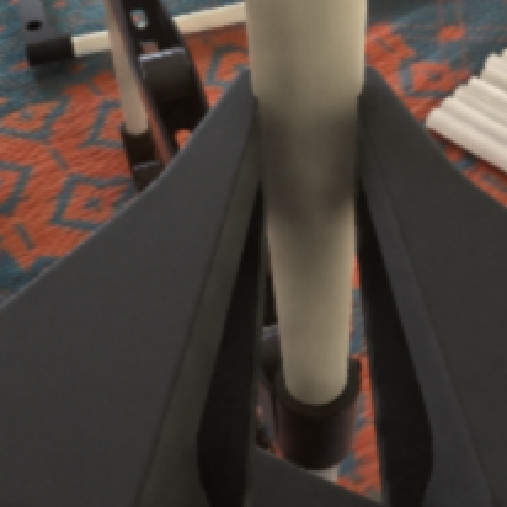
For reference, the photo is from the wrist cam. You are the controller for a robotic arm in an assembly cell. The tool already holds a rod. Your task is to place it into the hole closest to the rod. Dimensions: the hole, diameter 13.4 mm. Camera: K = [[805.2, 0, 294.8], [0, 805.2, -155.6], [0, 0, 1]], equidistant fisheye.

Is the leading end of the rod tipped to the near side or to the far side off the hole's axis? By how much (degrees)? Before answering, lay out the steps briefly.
If it were straight, the rod would be seen about 27° from end-on
It's seen about 20° from end-on
Its rear end leans 27 - 20 = 7° to the near side, so its leading end points to the far side
=> Far side, 7 degrees
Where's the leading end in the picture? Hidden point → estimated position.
[315, 377]
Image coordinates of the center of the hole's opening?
[317, 381]
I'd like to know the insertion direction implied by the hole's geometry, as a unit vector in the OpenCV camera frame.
[0.01, 0.91, 0.42]
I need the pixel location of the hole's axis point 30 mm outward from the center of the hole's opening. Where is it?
[319, 314]
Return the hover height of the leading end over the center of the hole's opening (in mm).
1.7 mm
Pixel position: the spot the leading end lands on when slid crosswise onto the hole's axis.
[317, 378]
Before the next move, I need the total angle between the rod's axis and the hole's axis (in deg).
7 degrees
